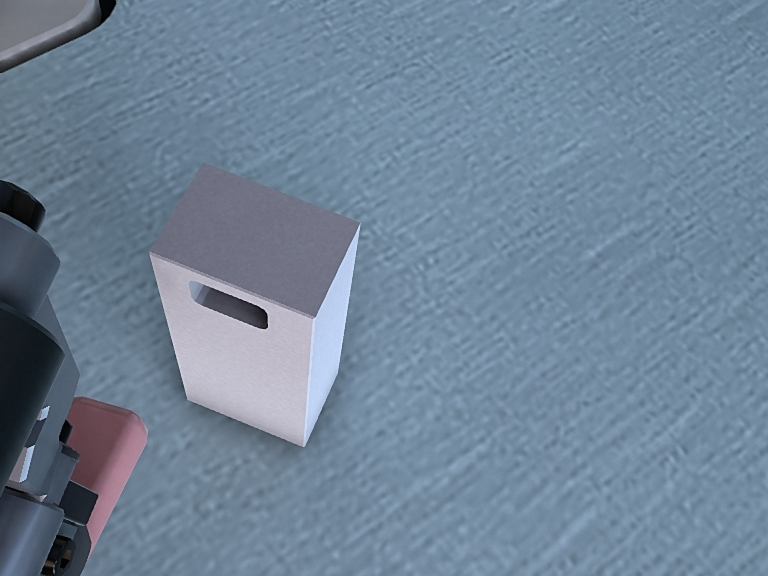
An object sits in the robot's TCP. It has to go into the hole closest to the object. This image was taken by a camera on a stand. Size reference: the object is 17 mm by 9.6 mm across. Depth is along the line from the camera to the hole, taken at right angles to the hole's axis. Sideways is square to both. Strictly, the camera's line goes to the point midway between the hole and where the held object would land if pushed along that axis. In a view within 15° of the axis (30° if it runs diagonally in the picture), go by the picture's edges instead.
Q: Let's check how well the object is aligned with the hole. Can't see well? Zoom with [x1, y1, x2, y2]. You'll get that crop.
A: [0, 150, 350, 500]
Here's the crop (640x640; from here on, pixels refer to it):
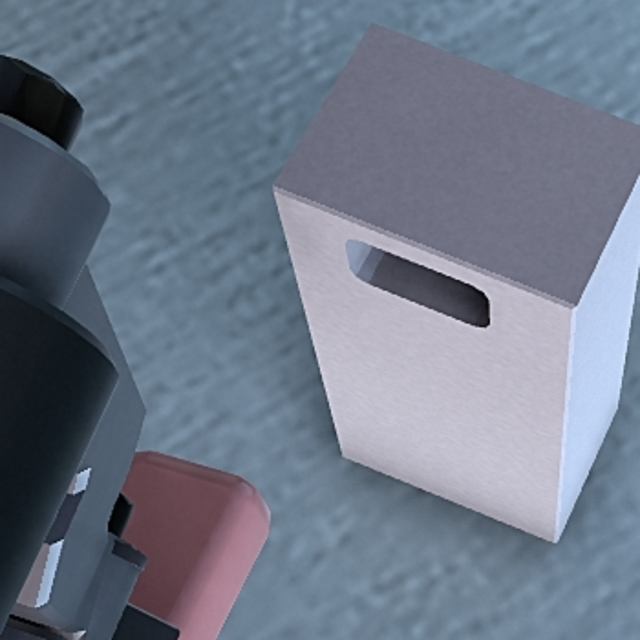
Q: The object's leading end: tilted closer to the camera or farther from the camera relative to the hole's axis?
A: farther
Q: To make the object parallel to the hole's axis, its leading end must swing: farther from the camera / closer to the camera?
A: closer
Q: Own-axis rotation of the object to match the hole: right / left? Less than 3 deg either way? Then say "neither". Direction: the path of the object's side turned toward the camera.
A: right
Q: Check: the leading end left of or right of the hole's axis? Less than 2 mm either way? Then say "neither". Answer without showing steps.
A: left
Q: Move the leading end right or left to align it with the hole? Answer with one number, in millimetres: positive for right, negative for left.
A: 10.5
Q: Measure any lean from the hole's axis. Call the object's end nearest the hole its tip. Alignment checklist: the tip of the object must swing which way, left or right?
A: right
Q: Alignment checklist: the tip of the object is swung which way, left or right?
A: left
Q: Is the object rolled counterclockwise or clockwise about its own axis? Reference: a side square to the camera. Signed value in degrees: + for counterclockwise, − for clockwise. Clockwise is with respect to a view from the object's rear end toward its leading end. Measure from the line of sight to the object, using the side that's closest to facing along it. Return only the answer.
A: 27
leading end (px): (206, 475)
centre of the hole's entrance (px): (418, 284)
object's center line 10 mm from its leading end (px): (163, 555)
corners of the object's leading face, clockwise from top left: (131, 437), (259, 475), (280, 511), (157, 475)
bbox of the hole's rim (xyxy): [342, 234, 490, 332]
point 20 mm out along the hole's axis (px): (341, 427)
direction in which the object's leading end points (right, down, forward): [0.30, -0.79, 0.53]
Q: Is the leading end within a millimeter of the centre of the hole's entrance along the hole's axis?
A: no
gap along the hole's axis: 31.3 mm
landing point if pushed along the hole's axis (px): (337, 247)
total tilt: 5 deg
